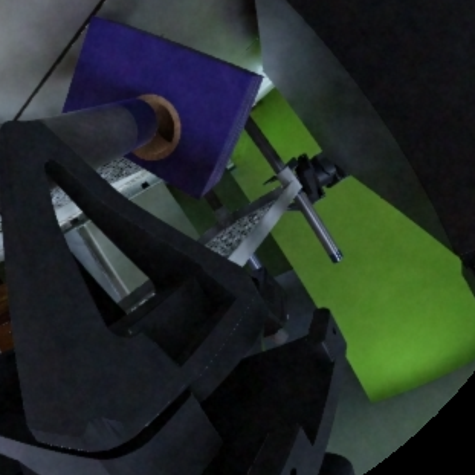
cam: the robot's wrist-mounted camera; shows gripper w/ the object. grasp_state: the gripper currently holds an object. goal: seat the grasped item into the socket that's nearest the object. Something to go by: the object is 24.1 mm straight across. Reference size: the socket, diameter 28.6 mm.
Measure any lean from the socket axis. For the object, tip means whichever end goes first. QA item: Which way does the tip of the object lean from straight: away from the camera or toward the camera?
The tip leans 2° away from the camera.
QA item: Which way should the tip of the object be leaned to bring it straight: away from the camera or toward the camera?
The tip should be leaned 2° toward the camera.
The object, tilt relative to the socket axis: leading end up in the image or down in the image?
up
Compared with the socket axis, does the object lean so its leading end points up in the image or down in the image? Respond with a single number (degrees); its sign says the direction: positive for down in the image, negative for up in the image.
-4
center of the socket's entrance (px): (149, 127)
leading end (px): (135, 122)
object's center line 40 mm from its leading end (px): (90, 138)
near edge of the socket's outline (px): (173, 121)
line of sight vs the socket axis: 28 deg
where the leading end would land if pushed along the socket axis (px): (147, 119)
